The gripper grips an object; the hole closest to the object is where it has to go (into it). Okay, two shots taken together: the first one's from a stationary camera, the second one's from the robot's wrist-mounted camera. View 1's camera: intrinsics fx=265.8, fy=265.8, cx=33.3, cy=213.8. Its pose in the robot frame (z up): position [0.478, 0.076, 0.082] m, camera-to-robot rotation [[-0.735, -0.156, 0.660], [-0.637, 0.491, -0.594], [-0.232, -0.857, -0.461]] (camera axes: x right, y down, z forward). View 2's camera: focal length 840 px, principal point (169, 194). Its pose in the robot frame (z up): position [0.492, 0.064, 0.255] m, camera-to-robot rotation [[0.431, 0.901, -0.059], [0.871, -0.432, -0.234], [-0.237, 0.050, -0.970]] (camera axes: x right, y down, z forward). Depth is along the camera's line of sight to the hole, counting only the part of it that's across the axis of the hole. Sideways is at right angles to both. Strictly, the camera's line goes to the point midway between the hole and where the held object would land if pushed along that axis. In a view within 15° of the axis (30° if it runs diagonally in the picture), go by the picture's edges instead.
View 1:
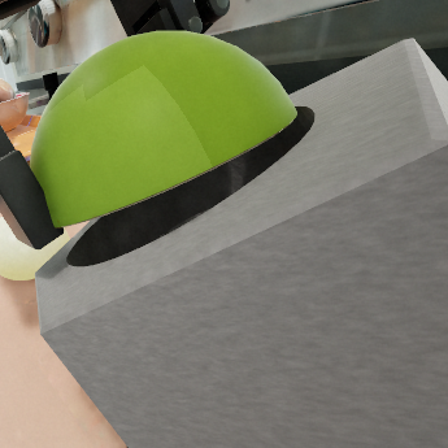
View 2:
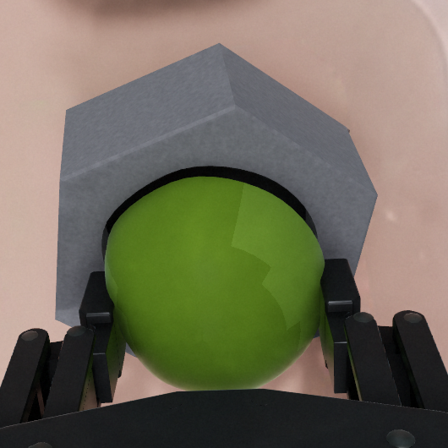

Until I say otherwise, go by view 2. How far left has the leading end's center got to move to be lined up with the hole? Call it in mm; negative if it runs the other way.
0.5
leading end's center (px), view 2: (214, 277)
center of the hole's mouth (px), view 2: (210, 261)
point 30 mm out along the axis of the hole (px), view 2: (223, 346)
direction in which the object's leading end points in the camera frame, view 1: [0.47, 0.88, 0.08]
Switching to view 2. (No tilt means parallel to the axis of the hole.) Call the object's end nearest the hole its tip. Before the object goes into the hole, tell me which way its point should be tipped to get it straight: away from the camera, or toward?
Toward
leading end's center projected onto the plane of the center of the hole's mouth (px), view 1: (157, 195)
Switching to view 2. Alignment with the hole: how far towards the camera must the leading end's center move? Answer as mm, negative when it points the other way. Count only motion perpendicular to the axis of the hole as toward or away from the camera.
0.5
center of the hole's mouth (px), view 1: (160, 193)
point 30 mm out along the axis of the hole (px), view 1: (82, 95)
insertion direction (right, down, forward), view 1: [0.61, 0.79, -0.01]
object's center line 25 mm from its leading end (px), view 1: (96, 80)
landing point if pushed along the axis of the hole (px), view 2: (212, 262)
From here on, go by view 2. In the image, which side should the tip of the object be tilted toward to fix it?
Left
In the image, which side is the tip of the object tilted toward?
Right
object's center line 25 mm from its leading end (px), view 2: (208, 341)
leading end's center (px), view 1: (142, 175)
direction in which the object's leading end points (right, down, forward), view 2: [0.11, -0.47, 0.88]
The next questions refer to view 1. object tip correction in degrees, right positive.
11
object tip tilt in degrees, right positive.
-11
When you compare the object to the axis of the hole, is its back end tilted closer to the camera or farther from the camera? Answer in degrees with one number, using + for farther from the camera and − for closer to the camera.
-1
